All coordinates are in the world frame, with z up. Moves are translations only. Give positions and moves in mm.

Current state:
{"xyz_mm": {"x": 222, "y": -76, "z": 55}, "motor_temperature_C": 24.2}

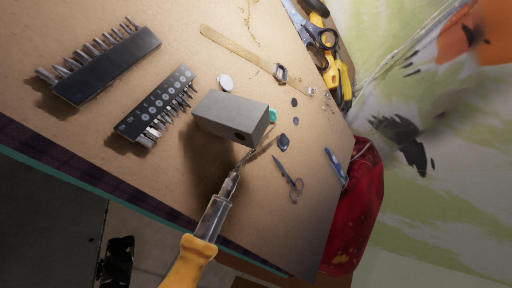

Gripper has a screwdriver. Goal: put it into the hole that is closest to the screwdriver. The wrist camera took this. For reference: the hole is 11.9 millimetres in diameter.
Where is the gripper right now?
{"x": 222, "y": -76, "z": 55}
